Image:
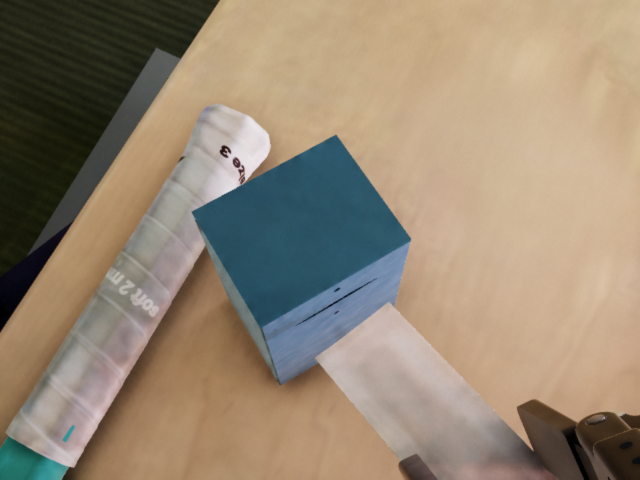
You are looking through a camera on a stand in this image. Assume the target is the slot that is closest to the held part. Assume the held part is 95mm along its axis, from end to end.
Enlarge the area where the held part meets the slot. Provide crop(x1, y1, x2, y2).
crop(210, 150, 540, 480)
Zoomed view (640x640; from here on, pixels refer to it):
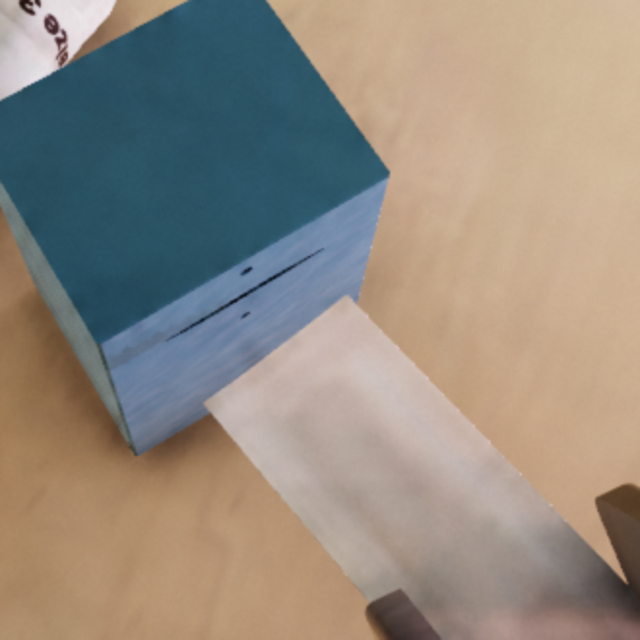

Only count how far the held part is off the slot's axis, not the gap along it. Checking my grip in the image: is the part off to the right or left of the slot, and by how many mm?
Left, 1 mm

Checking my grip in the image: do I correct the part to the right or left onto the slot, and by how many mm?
Right, 1 mm

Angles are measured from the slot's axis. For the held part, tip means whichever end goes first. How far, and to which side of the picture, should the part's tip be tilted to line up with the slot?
8° to the right

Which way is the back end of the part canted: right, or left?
It's canted right.

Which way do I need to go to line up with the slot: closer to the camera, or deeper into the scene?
Deeper into the scene.

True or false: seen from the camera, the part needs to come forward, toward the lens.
False

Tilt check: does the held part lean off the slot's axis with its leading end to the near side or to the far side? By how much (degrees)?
12° to the far side

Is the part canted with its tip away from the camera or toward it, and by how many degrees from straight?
Tip away from the camera, 12°

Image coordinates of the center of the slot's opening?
(245, 294)

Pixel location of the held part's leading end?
(276, 348)

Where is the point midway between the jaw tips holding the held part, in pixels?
(520, 598)

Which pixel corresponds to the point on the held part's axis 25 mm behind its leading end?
(359, 441)

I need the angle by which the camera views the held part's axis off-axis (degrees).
66

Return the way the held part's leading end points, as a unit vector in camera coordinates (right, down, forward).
[-0.59, -0.62, 0.52]

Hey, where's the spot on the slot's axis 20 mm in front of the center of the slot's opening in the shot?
(299, 377)

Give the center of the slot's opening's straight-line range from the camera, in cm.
27.7 cm

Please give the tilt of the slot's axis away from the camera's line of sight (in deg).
75

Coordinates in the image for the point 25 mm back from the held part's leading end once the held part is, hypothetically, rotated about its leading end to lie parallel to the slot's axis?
(347, 458)

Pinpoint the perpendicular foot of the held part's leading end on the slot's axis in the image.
(281, 349)

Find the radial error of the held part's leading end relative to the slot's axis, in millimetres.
3
